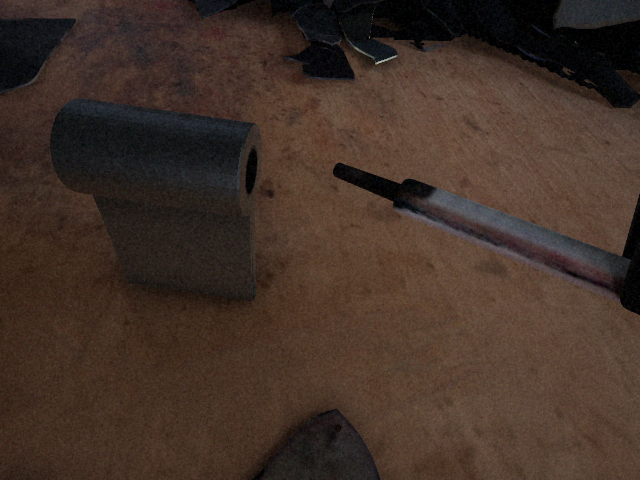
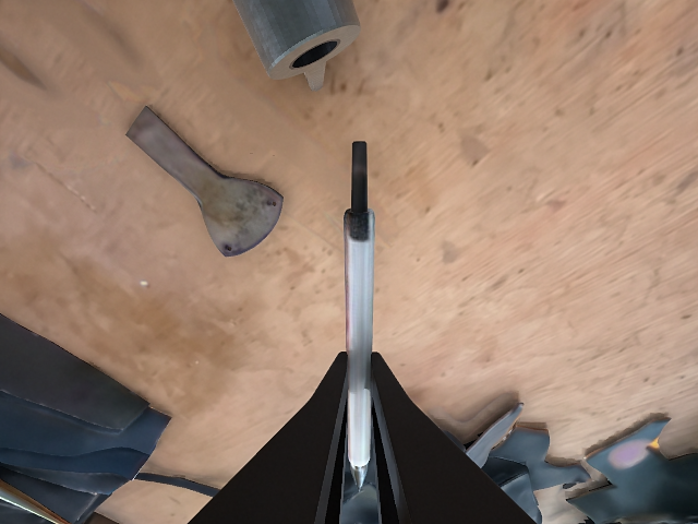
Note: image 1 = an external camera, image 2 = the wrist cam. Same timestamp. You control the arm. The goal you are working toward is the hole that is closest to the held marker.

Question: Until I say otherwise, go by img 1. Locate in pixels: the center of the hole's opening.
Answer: (251, 171)
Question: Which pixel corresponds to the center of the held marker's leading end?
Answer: (335, 168)
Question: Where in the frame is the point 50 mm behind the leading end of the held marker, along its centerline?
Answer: (527, 243)
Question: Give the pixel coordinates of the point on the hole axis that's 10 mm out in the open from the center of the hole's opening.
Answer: (288, 176)
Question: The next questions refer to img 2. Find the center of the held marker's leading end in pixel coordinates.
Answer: (359, 140)
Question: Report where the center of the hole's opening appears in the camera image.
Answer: (314, 55)
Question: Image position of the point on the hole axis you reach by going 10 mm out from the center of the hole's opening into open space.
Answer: (331, 97)
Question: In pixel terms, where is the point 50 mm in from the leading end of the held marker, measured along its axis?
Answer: (359, 304)
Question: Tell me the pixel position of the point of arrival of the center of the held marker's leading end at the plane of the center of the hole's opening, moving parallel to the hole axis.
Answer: (322, 46)
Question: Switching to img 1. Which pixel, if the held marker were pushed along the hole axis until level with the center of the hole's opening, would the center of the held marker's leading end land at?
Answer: (253, 157)
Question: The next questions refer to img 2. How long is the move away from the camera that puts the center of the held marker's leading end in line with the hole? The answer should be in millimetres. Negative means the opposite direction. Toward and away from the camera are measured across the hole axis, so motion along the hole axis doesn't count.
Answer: 2.9
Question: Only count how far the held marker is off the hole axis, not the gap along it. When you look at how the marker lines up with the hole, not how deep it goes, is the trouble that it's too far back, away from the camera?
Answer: No
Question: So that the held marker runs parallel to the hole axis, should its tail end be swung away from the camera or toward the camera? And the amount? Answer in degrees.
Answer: Away, 2°
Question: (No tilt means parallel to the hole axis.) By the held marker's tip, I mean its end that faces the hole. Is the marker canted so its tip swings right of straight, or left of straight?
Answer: Right
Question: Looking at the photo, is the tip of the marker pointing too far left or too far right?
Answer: It's pointing too far right.
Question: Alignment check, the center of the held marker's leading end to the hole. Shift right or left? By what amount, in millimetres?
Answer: Left, 2.5 mm
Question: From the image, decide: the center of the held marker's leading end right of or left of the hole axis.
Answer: Right
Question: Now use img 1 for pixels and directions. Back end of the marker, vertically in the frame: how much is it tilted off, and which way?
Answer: 12°, down
